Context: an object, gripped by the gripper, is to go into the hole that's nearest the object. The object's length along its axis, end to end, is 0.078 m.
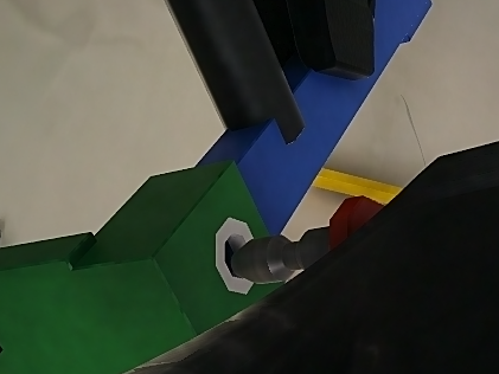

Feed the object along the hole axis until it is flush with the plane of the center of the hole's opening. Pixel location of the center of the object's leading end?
[189, 270]

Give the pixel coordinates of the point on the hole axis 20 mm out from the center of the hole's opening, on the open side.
[356, 240]

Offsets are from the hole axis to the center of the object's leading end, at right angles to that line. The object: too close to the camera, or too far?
Too close

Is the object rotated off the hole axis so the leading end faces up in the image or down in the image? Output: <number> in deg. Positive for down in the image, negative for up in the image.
1

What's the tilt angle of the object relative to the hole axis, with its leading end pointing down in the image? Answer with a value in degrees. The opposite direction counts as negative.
1

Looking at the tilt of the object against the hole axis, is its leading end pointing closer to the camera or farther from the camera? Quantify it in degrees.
Farther, 6°

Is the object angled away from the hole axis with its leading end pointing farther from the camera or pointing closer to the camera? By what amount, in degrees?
Farther, 6°

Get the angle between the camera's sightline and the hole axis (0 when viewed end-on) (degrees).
56°

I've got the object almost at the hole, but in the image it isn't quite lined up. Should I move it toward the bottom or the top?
top

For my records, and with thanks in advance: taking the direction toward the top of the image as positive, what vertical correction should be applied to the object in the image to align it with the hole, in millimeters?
+1.1 mm

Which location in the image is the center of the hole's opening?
[237, 256]

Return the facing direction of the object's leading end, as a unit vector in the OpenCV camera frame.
[-0.80, 0.13, 0.59]

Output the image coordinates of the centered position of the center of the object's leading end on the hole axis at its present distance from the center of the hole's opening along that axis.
[282, 249]

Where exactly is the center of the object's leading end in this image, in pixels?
[237, 264]

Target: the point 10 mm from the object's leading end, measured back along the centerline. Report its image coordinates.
[297, 255]

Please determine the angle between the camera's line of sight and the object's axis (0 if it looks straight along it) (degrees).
49°

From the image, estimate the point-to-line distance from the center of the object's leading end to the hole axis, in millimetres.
12.0 mm
